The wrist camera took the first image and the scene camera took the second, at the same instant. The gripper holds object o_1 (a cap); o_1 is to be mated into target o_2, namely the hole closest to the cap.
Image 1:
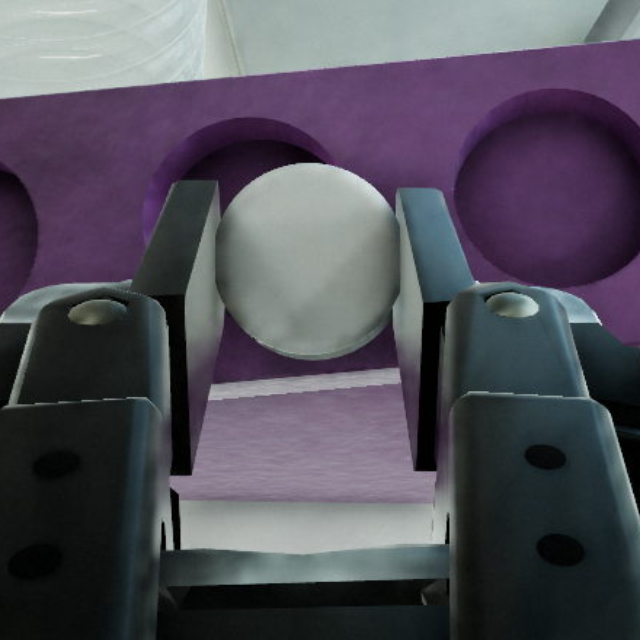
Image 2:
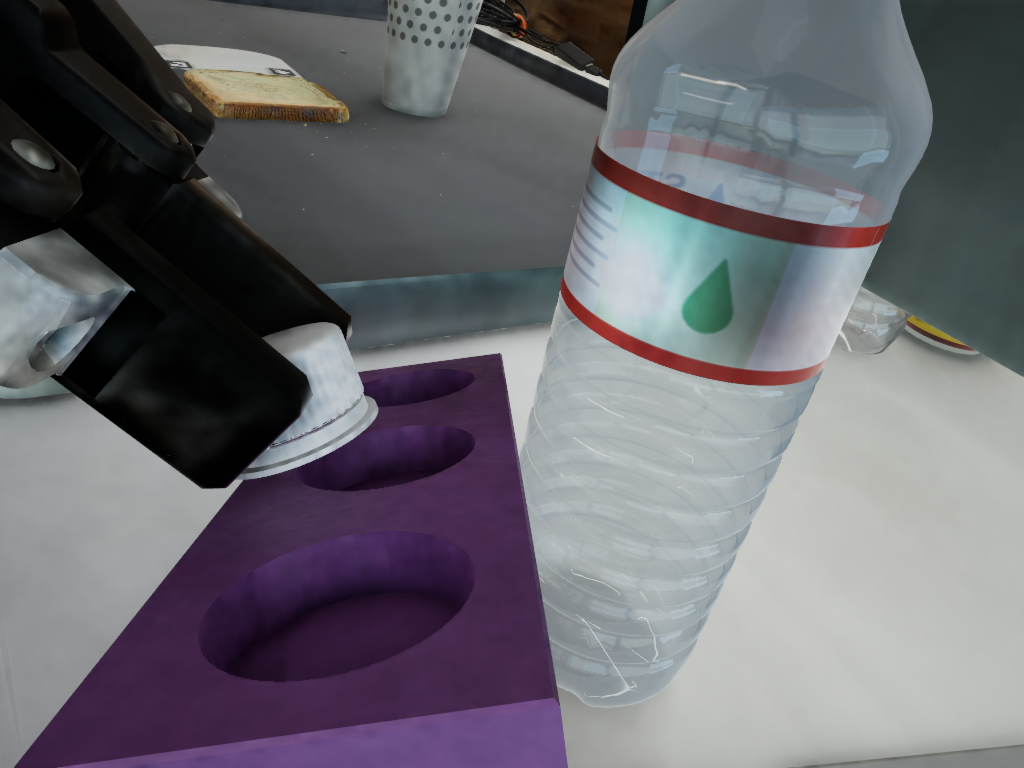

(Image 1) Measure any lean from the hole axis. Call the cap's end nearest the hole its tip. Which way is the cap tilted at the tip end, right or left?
Left

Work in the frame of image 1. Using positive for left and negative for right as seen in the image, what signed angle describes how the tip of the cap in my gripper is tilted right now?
5.4°

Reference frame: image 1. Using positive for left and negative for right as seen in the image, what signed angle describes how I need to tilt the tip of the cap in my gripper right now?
-5.4°

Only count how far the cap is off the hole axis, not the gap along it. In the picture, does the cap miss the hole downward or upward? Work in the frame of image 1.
It misses downward in the picture.

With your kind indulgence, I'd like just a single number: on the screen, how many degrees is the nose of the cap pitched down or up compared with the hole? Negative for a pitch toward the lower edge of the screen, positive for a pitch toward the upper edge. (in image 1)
+9.3°

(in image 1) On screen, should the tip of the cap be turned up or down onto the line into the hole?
down

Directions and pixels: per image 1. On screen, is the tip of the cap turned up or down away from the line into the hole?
up

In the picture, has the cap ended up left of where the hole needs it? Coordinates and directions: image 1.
No

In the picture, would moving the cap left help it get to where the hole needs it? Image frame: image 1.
Yes

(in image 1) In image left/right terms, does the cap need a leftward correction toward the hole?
Yes
